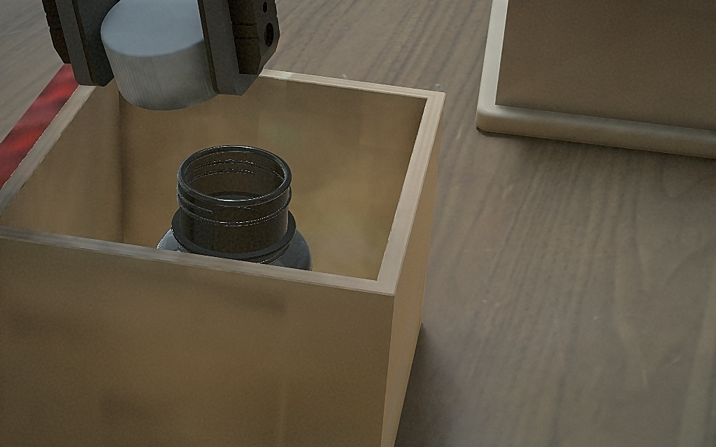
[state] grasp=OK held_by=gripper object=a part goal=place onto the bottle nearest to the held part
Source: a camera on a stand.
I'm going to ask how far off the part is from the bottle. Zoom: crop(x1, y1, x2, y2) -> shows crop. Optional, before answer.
crop(0, 0, 330, 330)
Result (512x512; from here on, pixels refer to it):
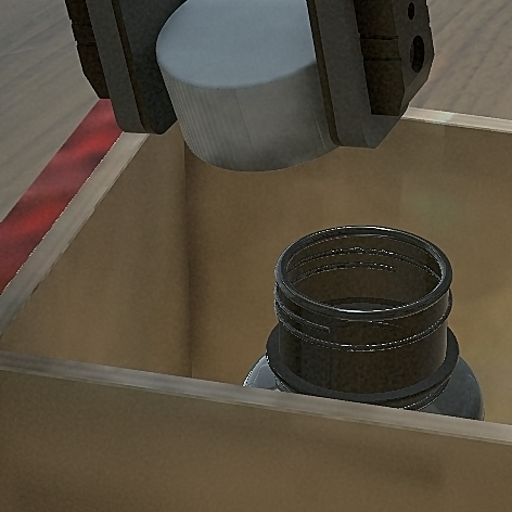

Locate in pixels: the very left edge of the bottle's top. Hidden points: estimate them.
(274, 266)

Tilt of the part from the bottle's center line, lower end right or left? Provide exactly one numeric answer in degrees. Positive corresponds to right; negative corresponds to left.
14

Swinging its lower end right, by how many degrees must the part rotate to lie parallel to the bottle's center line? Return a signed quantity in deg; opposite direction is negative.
-14

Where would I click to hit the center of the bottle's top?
(364, 266)

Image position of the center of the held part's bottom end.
(281, 108)

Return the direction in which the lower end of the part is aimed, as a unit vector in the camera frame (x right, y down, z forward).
[0.16, 0.72, 0.67]

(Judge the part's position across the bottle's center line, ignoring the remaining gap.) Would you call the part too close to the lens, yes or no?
No

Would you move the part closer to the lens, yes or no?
Yes

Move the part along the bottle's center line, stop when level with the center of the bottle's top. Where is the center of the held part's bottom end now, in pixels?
(282, 230)

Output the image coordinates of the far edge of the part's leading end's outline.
(279, 51)

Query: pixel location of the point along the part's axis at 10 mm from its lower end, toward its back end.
(267, 64)

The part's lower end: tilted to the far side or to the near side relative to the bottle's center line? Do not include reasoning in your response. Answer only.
Far side

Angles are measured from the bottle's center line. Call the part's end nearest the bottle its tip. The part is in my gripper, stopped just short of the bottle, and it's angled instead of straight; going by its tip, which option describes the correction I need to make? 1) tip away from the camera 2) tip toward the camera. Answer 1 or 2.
2

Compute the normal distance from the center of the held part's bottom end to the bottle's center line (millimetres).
20.0
